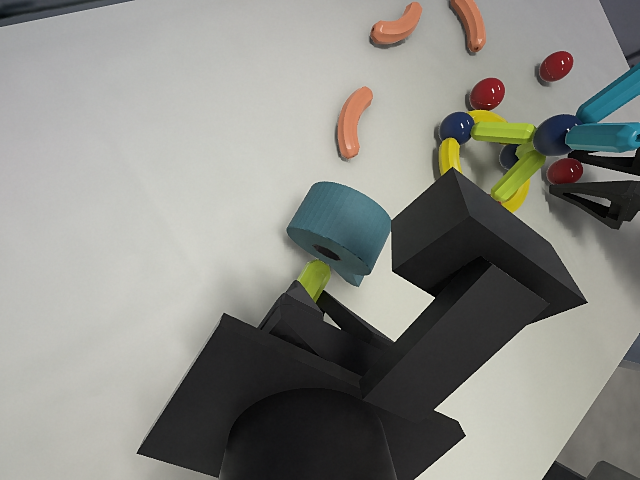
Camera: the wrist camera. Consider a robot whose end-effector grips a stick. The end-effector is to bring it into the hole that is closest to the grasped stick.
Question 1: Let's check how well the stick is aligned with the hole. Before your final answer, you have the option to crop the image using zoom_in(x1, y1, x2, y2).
zoom_in(280, 210, 380, 310)
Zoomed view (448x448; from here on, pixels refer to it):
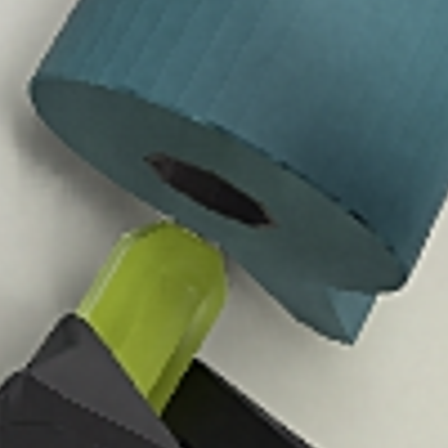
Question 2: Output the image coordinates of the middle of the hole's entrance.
(210,192)
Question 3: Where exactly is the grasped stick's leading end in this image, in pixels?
(193,235)
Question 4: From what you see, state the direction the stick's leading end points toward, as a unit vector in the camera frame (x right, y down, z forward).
[0.51, -0.86, 0.01]
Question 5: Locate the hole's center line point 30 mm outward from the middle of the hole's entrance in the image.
(118,365)
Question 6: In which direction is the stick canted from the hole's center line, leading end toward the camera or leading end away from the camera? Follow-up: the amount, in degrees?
toward, 14°
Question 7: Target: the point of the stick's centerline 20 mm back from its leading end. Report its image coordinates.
(128,345)
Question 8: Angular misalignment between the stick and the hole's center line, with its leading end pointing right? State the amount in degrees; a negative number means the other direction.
2
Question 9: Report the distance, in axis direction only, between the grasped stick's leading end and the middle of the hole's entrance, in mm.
6.6 mm
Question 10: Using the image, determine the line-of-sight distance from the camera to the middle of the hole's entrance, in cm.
19.5 cm
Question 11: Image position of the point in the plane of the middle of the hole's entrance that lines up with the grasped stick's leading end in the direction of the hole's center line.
(212,199)
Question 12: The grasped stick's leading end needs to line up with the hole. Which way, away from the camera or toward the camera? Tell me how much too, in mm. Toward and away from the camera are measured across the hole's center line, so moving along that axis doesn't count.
Hard to tell from this view: somewhere between 6.0 mm toward and 7.0 mm away. I'd look again from closer, or from another side.
